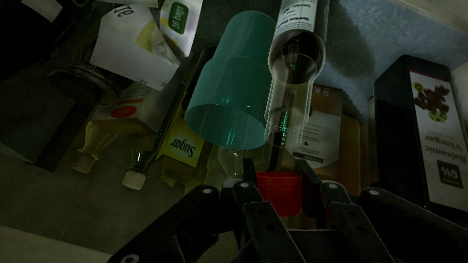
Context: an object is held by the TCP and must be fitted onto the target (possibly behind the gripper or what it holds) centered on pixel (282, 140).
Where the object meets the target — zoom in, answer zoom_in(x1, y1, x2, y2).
zoom_in(220, 100, 350, 230)
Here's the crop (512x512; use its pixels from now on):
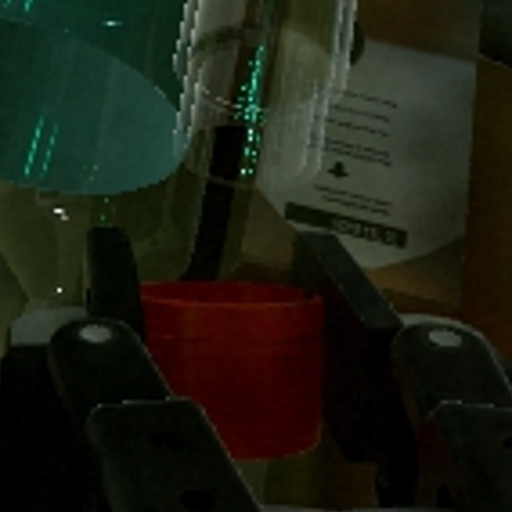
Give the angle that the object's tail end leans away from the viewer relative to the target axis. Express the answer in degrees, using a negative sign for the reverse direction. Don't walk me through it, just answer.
27
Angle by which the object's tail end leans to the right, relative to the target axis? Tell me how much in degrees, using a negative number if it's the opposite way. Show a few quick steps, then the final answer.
Leading end at (221, 291)
20 mm back along its center line: (220, 417)
If it were straight, that would be at (201, 415)
The difference has a component of 20.3 px to the right
At about 6.55 px/mm, that's 20.3 / 6.55 = 3.1 mm
Its tail end leans asin(3.1 / 20) = 9° that way, so its leading end points to the left
So: 9
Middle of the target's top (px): (244, 156)
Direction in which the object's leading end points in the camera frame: [0.02, -1.00, 0.05]
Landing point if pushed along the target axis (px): (245, 148)
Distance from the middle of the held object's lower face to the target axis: 2.9 mm
